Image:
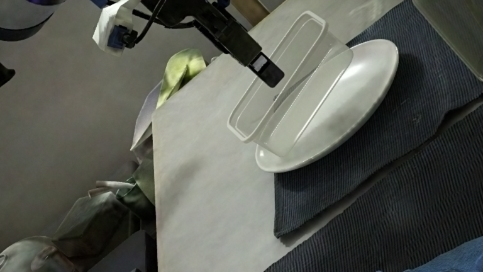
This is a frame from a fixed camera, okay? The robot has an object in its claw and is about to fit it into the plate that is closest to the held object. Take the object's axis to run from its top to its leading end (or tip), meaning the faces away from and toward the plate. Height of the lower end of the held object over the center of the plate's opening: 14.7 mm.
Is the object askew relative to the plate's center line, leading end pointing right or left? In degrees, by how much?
11.6° right

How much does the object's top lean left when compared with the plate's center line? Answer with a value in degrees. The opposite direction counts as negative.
+11.6

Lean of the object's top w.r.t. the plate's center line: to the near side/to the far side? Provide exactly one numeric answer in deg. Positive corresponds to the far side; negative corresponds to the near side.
+0.1
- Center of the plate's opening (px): (325, 103)
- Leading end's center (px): (311, 99)
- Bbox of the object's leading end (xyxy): [266, 41, 358, 159]
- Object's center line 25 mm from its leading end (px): (293, 86)
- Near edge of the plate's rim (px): (349, 128)
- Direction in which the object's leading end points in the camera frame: [0.79, 0.52, 0.33]
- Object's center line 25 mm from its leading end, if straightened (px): (296, 83)
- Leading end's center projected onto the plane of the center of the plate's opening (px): (319, 108)
